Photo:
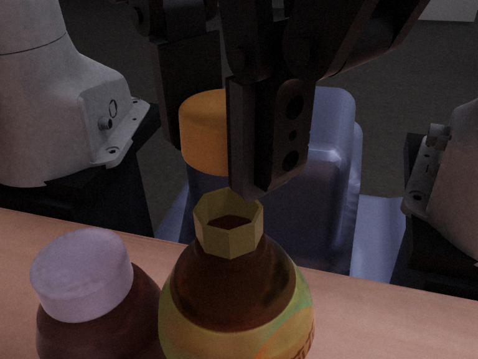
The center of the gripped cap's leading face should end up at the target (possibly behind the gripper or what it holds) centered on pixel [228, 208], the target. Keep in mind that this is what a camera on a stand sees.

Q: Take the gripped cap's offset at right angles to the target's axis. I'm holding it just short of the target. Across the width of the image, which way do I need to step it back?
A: To the left.
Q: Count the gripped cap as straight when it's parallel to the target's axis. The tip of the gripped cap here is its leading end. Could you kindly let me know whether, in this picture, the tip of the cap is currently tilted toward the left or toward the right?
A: The tip is tilted toward the left.
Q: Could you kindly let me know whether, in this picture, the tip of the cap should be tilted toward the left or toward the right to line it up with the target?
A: The tip should be tilted toward the right.
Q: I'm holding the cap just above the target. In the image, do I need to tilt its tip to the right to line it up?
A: Yes
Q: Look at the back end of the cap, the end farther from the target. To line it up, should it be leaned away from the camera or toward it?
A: Toward it
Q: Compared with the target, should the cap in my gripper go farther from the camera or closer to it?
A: It should go closer to the camera.
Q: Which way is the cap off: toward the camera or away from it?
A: Away from the camera, 1.5 mm.
